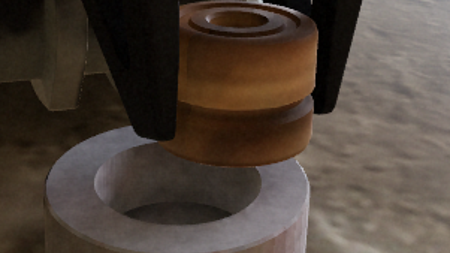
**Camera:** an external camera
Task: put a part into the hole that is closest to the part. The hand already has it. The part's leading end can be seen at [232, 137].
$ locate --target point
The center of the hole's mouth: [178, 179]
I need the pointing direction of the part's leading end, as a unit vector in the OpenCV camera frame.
[-0.05, 0.97, 0.26]
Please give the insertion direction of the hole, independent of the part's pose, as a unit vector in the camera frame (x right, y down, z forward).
[-0.06, 0.94, 0.33]
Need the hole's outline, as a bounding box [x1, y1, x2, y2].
[94, 140, 261, 225]
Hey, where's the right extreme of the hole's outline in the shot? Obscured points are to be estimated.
[261, 181]
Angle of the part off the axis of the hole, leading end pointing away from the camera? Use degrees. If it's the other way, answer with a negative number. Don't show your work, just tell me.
-5
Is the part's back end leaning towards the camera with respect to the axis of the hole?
no
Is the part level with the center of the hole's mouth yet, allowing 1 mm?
no
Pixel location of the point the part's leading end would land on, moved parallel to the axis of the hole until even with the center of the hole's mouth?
[231, 167]
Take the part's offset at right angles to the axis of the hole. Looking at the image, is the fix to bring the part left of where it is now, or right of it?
The fix is to bring it left.
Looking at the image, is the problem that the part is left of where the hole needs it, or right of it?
It's right of it.
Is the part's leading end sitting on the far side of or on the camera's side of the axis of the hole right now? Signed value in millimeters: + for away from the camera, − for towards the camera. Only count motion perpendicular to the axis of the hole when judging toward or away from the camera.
+5
